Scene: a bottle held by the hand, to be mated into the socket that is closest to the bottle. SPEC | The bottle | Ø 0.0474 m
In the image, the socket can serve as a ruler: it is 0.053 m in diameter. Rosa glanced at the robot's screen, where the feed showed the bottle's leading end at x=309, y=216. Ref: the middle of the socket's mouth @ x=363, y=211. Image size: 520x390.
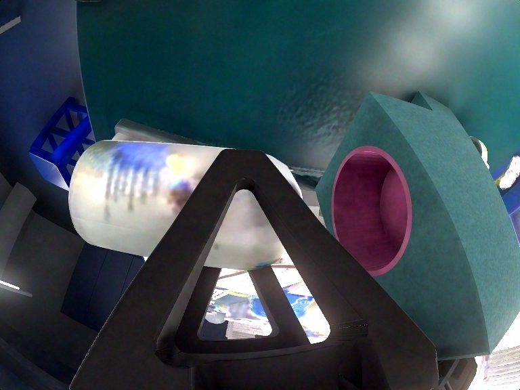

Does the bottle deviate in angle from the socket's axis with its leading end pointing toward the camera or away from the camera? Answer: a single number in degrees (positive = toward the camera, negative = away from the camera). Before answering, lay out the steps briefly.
If it were straight, the bottle would be seen about 66° from end-on
It's seen about 72° from end-on
Its back end leans 72 - 66 = 6° away from the camera, so its leading end points toward the camera
Answer: 6

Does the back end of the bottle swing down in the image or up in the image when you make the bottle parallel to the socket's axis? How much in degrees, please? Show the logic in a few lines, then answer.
Leading end at x=309, y=216
50 mm back along its center line: x=188, y=204
If it were straight, that would be at x=186, y=222
The difference has a component of 19.3 px up in the image
At about 2.55 px/mm, that's 19.3 / 2.55 = 7.6 mm
Its back end leans asin(7.6 / 50) = 9° that way, so its leading end points down in the image
Answer: 9° down

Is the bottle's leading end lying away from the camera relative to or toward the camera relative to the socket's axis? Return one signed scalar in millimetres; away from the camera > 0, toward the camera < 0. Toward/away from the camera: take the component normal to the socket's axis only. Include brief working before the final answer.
Leading end at x=309, y=216, socket at x=363, y=211
Gap along the axis ≈ 24.1 mm
Pushed straight in, it lands at x=356, y=212
Its miss has a component of 6.9 px away from the camera
Scale that way ≈ 1.29 px/mm
Offset = 6.9 / 1.29 = 5.3 mm
Answer: 5.3

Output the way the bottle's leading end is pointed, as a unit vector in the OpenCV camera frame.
[0.99, 0.11, 0.09]

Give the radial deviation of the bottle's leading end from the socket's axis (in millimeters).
5.3
